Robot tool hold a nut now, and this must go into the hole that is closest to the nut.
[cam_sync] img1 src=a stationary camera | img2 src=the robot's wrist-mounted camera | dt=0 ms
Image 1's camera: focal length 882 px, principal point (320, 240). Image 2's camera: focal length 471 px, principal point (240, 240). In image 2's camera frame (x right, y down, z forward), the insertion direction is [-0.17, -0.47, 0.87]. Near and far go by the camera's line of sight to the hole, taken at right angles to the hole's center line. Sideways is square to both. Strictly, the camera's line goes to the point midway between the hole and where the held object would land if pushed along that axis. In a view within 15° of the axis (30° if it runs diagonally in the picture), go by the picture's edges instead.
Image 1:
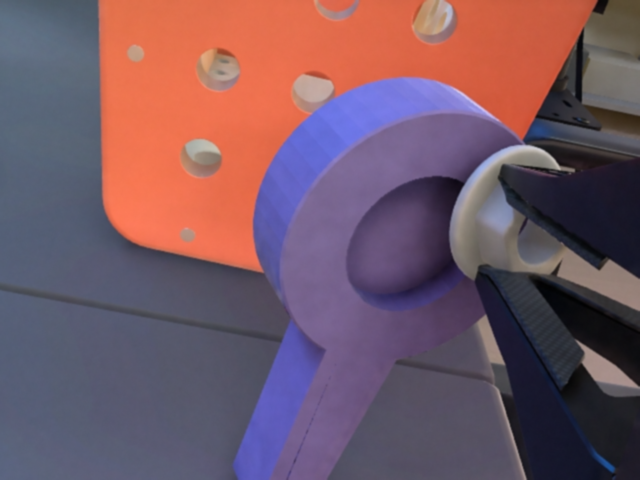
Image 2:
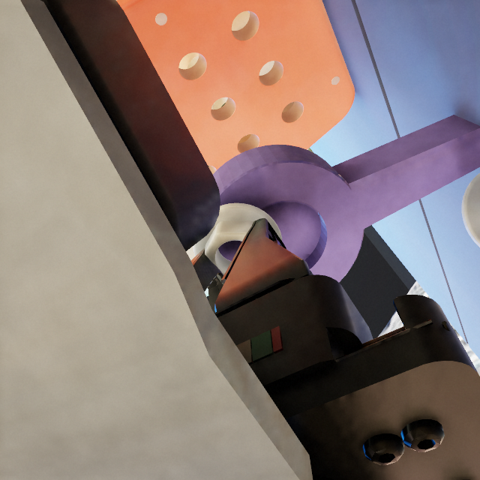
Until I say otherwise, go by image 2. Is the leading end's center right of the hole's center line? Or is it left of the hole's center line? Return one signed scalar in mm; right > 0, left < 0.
-16
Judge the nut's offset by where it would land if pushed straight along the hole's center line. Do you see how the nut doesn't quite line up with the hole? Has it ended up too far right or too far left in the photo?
It's ended up too far left.
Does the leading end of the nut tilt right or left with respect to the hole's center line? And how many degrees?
right, 11°
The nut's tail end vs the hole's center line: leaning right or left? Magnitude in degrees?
left, 11°
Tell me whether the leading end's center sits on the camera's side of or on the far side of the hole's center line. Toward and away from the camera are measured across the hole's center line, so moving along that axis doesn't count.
camera's side
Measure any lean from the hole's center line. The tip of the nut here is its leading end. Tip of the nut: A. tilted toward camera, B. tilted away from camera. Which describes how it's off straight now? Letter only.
B
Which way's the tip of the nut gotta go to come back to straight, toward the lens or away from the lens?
Toward
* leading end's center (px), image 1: (504, 214)
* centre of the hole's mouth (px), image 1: (418, 246)
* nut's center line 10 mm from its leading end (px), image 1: (535, 229)
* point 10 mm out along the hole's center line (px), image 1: (438, 268)
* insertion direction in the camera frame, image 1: [-0.36, -0.50, 0.78]
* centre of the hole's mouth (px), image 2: (282, 242)
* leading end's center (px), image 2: (237, 243)
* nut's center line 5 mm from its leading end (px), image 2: (237, 249)
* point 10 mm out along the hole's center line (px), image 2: (289, 255)
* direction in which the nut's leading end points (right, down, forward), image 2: [0.05, -0.45, 0.89]
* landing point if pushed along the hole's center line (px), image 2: (235, 234)
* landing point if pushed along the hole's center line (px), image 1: (489, 200)
